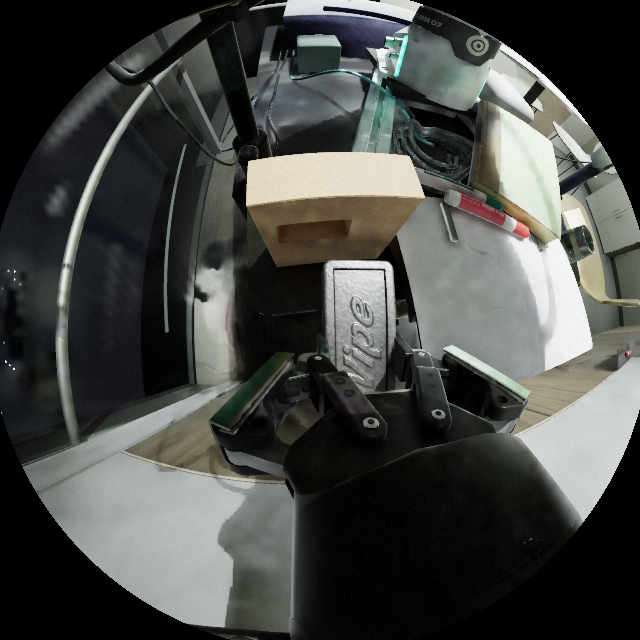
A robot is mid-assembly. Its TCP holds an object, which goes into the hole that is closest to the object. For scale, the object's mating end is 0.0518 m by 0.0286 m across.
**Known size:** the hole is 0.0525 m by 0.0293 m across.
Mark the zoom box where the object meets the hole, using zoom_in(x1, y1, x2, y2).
zoom_in(270, 180, 530, 440)
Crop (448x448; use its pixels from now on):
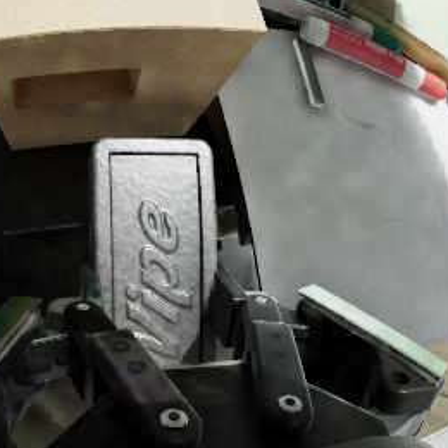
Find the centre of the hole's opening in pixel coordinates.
[74, 88]
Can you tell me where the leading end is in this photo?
[147, 144]
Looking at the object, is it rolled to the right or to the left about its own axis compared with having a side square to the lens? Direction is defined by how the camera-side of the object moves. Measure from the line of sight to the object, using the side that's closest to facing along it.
right
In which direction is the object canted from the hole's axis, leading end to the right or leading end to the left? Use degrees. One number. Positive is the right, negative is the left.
5
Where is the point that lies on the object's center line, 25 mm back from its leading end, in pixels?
[149, 200]
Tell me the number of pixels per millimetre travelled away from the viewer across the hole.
1.1
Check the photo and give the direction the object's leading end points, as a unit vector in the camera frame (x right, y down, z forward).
[-0.02, -1.00, 0.04]
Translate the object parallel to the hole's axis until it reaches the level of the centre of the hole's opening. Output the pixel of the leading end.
[140, 100]
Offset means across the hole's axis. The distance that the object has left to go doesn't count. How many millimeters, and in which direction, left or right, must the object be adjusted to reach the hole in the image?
27 mm, left
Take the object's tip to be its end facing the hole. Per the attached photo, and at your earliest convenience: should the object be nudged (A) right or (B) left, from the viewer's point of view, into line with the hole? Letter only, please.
B
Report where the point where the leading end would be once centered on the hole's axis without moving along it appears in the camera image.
[80, 137]
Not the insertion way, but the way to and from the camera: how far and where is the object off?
21 mm too far from the camera
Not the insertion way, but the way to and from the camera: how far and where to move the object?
21 mm closer to the camera
